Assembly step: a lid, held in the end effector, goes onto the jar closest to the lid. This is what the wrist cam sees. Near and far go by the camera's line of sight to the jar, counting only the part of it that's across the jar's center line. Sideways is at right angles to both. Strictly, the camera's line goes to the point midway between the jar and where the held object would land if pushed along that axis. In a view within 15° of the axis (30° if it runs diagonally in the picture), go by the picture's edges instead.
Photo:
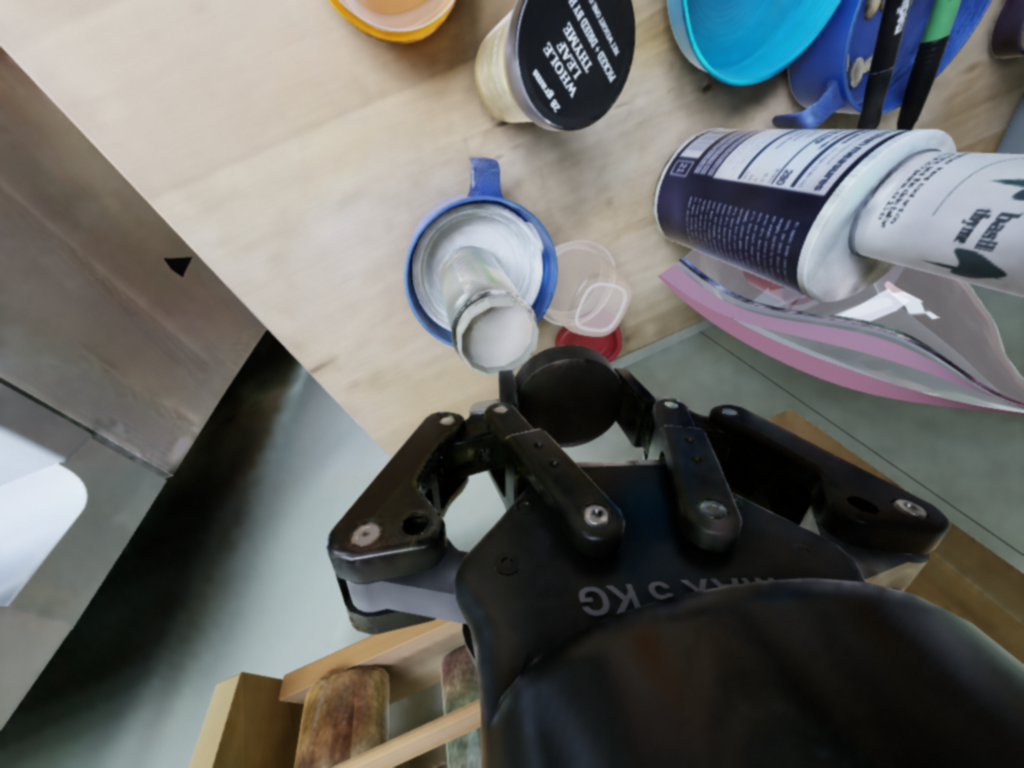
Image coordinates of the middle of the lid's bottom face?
(563, 392)
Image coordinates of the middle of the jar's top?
(499, 341)
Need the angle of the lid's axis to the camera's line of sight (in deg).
36.5
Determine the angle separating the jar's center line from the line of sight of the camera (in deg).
32.2
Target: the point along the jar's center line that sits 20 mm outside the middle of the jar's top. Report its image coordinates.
(509, 361)
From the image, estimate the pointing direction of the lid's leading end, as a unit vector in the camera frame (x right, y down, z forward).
[-0.07, -0.54, 0.84]
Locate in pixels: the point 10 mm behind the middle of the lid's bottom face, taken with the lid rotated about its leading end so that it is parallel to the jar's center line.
(572, 405)
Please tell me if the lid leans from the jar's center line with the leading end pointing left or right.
Right
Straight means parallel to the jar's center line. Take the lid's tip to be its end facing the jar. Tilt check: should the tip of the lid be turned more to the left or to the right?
left
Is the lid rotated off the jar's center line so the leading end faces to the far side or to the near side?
Far side
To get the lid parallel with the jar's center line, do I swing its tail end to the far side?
Yes
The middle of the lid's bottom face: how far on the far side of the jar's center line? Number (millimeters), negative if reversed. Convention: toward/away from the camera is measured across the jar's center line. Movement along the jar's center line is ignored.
17.9
